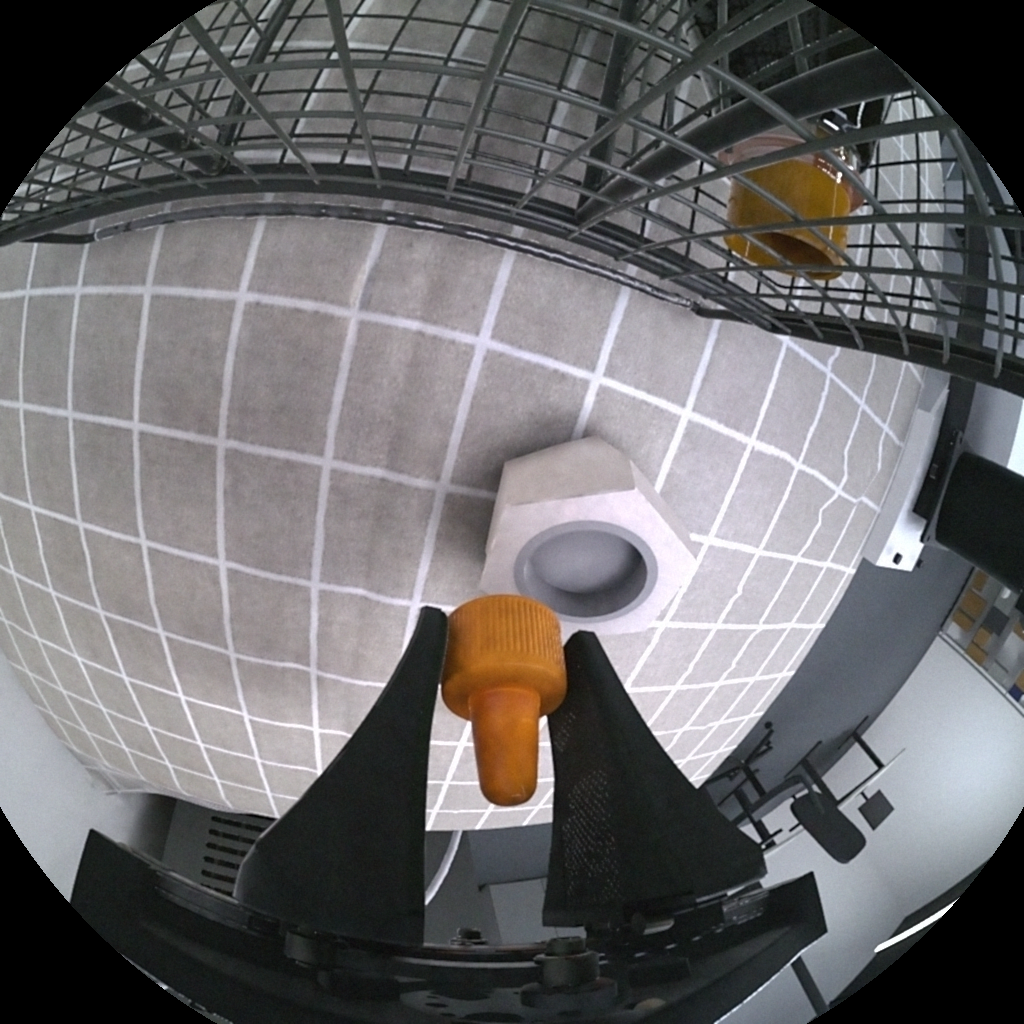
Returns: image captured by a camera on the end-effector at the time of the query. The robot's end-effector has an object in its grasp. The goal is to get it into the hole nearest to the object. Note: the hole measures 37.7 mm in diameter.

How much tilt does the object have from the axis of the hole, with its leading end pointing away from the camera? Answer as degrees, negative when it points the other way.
5
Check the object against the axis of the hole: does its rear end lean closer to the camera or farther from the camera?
Closer
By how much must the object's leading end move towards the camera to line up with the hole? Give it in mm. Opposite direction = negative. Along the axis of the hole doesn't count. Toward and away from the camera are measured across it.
0.5
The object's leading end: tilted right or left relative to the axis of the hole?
Left
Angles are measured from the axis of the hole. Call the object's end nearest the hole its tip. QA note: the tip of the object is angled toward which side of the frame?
Left
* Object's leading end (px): (501, 636)
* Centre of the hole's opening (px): (585, 578)
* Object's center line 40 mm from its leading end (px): (509, 778)
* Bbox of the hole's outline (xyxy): [524, 530, 647, 617]
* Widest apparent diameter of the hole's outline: 124 px
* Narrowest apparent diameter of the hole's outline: 87 px
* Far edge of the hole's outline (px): (578, 617)
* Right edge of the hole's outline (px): (646, 582)
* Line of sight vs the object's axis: 49 degrees
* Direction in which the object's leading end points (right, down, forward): [-0.06, -0.52, 0.85]
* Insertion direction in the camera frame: [0.14, -0.59, 0.80]
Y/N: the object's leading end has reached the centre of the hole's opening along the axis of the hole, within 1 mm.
No
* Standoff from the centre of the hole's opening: 24.2 mm
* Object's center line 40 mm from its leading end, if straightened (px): (472, 780)
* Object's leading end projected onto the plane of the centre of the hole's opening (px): (513, 572)
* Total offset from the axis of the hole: 22.1 mm
